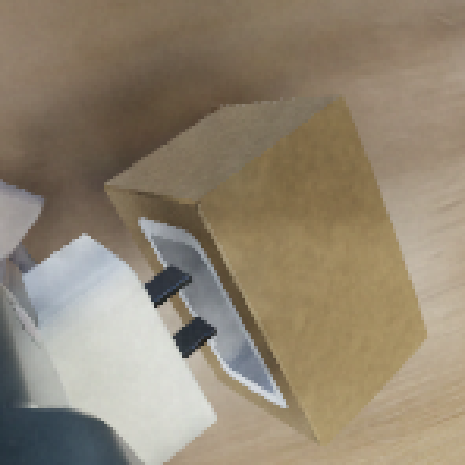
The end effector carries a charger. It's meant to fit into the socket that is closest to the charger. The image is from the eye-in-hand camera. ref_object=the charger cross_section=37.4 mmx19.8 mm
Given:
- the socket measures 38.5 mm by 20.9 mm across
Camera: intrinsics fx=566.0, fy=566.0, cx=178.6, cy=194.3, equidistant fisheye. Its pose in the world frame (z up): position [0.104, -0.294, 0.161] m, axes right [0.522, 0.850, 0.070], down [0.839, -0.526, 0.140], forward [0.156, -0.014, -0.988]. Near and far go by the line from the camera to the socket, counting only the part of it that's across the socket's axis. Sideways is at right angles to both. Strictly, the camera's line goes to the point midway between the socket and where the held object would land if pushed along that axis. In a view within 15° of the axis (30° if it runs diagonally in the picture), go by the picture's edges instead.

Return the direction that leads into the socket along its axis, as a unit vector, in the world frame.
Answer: [0.00, 0.93, -0.37]

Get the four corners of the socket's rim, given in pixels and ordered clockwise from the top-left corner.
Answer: (146, 231), (197, 247), (279, 398), (225, 366)

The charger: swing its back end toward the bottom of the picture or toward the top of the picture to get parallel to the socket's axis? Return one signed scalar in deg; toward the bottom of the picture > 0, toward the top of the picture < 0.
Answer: 0

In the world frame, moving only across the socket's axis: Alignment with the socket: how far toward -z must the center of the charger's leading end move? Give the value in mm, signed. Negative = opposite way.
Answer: 12

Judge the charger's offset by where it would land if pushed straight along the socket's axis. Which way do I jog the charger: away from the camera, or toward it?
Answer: away

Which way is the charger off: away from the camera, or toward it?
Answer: toward

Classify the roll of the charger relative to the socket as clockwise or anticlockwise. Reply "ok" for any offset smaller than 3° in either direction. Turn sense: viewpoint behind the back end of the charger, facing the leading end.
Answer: Clockwise

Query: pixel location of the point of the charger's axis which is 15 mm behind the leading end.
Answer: (126, 351)

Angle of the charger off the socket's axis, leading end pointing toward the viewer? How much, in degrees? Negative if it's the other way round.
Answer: 1

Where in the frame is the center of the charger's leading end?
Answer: (195, 299)

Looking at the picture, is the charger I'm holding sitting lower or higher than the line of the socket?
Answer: higher

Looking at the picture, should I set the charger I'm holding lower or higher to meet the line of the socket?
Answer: lower

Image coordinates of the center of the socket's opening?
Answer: (213, 316)

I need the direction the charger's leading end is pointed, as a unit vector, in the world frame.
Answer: [0.00, 0.93, -0.36]

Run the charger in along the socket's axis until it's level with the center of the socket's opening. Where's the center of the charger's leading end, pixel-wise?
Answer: (217, 282)

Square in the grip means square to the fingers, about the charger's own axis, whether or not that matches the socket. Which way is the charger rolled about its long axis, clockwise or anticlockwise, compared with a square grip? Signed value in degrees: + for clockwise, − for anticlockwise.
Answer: 15

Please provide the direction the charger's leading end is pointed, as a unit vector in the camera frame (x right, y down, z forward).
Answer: [0.77, -0.54, 0.34]

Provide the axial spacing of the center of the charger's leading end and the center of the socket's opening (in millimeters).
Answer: 5

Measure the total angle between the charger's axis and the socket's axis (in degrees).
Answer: 1
